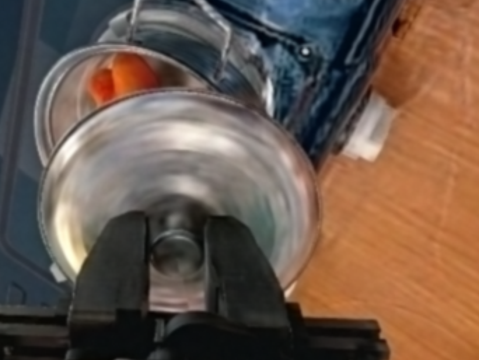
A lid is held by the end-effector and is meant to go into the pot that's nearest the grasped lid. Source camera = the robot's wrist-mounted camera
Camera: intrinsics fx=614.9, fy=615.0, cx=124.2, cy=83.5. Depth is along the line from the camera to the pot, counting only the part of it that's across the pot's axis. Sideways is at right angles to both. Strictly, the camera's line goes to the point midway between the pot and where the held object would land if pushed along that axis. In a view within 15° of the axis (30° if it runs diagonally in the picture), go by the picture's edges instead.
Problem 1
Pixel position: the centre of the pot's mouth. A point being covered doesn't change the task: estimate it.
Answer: [139, 163]
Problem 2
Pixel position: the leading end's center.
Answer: [177, 214]
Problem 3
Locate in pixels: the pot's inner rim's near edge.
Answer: [201, 80]
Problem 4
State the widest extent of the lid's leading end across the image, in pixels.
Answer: 281 px
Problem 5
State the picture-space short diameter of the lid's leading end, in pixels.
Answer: 237 px
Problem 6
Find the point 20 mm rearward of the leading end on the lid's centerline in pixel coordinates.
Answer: [177, 251]
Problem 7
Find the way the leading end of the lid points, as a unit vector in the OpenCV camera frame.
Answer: [0.08, -0.37, 0.92]
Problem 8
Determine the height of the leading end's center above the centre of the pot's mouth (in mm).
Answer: 21.2 mm
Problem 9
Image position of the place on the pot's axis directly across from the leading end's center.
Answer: [112, 194]
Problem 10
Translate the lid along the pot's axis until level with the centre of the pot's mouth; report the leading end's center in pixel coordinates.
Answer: [202, 180]
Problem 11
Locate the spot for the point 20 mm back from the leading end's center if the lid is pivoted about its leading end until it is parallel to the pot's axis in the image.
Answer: [150, 252]
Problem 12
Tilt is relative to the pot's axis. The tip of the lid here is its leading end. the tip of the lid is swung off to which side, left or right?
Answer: left
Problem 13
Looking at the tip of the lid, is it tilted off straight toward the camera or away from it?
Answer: Away
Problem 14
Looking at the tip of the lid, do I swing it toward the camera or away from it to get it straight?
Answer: Toward
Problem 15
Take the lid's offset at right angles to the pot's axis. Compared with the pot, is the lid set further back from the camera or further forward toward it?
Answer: Further forward
